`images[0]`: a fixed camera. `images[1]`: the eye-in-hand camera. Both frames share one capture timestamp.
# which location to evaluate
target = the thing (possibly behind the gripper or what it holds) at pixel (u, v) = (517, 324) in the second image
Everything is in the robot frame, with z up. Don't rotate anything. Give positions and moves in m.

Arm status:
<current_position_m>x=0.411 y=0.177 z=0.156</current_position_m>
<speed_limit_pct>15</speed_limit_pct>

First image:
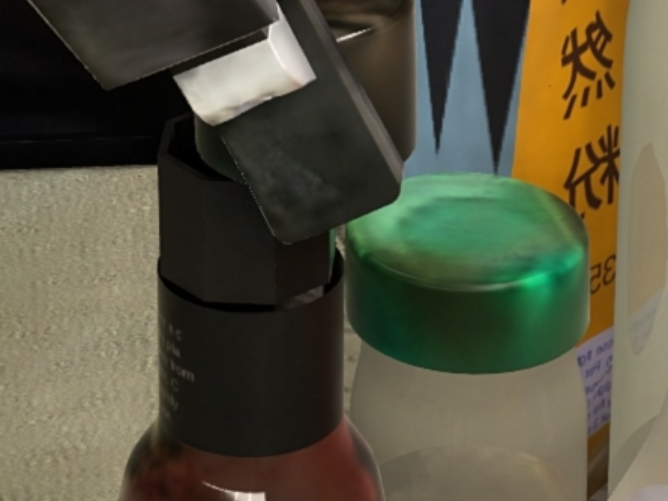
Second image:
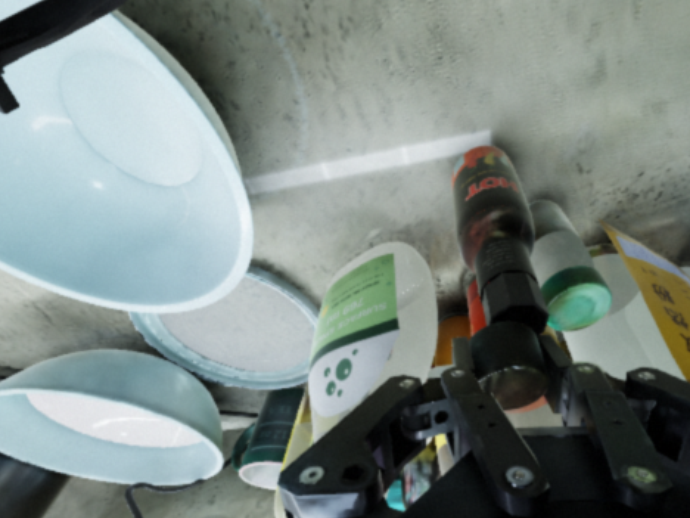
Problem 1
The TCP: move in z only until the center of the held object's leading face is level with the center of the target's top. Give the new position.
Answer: x=0.411 y=0.177 z=0.151
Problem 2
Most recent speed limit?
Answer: 15%
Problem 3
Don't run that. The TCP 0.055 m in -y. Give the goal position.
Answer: x=0.411 y=0.122 z=0.156
